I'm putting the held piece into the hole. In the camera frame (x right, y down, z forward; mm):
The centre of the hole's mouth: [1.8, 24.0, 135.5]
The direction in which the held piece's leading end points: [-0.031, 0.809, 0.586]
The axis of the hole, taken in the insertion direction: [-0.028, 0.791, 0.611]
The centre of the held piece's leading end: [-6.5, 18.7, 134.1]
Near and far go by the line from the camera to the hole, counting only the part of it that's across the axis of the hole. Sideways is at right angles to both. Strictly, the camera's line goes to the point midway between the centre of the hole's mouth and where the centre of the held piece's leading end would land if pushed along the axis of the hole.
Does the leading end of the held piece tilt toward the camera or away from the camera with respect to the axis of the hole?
Toward
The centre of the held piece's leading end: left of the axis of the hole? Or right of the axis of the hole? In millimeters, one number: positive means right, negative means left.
-8.5
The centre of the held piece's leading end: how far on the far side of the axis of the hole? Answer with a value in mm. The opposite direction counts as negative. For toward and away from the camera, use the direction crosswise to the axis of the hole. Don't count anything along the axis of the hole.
2.1
